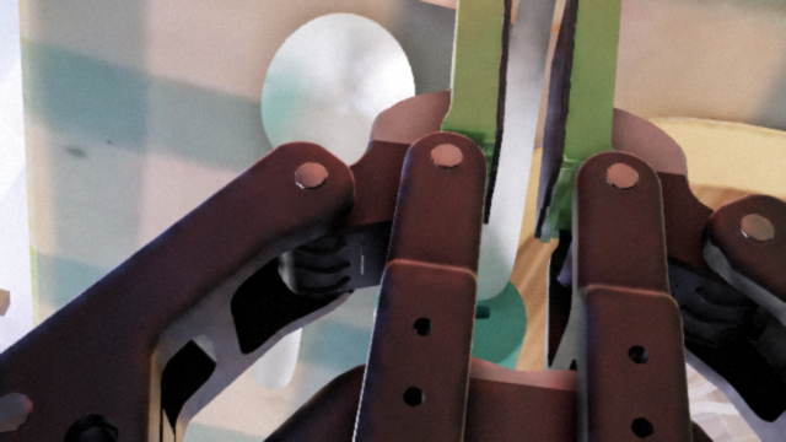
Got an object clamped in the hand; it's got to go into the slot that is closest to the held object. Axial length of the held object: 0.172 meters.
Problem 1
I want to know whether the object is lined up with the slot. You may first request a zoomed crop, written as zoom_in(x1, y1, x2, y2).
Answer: zoom_in(350, 120, 600, 370)
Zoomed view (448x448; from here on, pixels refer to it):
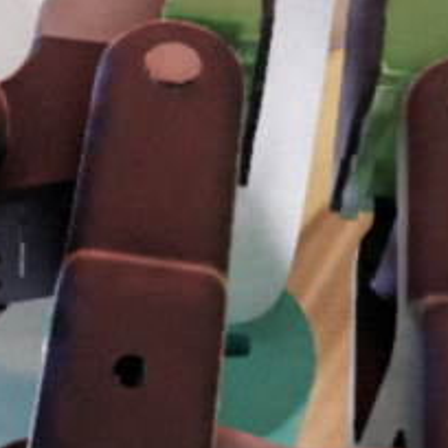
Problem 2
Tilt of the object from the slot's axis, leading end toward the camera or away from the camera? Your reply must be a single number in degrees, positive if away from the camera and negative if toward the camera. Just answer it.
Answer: 5
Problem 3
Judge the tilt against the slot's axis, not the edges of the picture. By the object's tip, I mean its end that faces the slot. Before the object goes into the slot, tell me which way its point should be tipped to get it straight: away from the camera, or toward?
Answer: Toward
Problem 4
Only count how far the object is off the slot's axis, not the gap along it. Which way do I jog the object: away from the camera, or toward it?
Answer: toward
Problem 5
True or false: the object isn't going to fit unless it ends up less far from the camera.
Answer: True
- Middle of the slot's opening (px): (181, 340)
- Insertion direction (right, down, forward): [-0.06, 0.69, 0.72]
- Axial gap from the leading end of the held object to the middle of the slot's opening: 0.0011 m
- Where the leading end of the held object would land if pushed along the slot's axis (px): (220, 325)
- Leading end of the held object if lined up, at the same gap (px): (182, 335)
